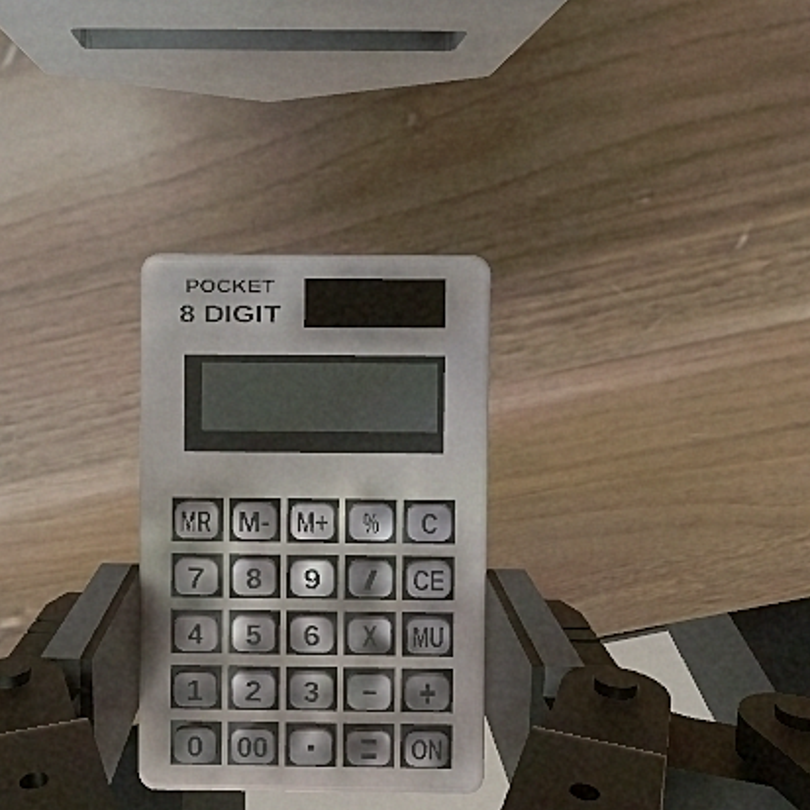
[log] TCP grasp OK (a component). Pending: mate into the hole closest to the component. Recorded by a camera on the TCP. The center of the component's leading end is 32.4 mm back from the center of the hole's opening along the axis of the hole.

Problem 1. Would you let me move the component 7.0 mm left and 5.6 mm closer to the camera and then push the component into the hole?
Not yet. Swing the component's tail end 4° farther from the camera, pivoting on its leading end. Turn it 3° clockwise, as seen from its tail end. Then make that move, and guide it straight in.
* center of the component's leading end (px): [315, 256]
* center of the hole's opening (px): [270, 40]
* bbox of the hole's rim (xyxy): [68, 28, 469, 51]
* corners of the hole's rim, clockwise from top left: [68, 28], [469, 30], [453, 51], [83, 49]
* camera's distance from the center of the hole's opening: 14.9 cm
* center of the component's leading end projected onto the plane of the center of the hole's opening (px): [315, 49]
